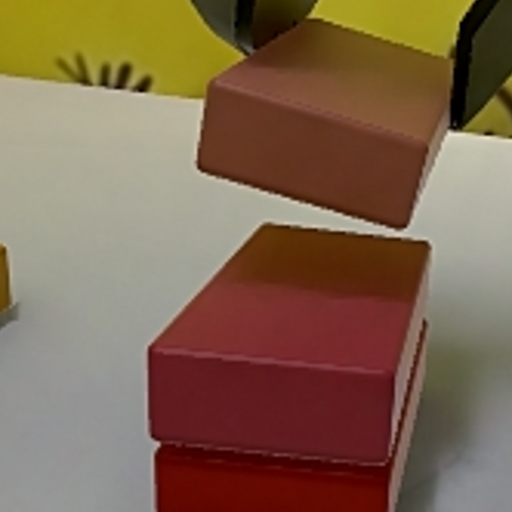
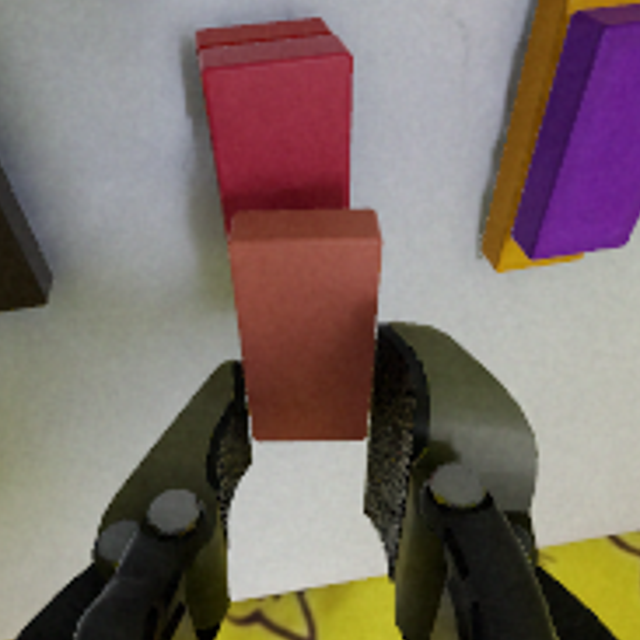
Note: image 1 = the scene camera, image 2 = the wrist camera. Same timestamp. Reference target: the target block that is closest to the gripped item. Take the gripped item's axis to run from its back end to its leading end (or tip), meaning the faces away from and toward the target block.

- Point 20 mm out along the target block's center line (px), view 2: [304, 252]
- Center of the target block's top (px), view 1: [315, 282]
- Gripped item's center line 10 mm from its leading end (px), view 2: [307, 349]
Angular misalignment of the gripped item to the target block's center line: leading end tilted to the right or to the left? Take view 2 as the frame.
Right
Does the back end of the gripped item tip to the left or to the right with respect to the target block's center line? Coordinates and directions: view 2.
Left
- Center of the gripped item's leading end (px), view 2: [307, 321]
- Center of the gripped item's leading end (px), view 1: [341, 148]
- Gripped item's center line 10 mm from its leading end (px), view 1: [355, 86]
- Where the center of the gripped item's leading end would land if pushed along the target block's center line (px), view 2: [296, 282]
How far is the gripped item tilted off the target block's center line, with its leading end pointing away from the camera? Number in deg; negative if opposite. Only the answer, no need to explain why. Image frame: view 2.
6
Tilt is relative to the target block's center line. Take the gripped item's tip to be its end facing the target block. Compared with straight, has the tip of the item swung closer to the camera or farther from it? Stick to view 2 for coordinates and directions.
farther
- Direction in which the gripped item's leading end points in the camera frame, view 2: [0.01, -0.64, 0.77]
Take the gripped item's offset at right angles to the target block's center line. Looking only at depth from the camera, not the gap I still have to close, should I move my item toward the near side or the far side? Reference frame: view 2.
Toward the near side.
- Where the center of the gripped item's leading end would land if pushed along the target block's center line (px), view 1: [337, 237]
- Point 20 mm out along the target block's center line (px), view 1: [321, 141]
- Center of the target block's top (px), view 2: [287, 200]
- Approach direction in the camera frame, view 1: [-0.11, 0.91, 0.40]
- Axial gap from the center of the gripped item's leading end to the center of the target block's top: 14.7 mm
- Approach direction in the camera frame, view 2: [-0.17, -0.69, 0.71]
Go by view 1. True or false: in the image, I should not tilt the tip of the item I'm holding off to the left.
True
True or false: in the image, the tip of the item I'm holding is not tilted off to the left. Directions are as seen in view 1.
False
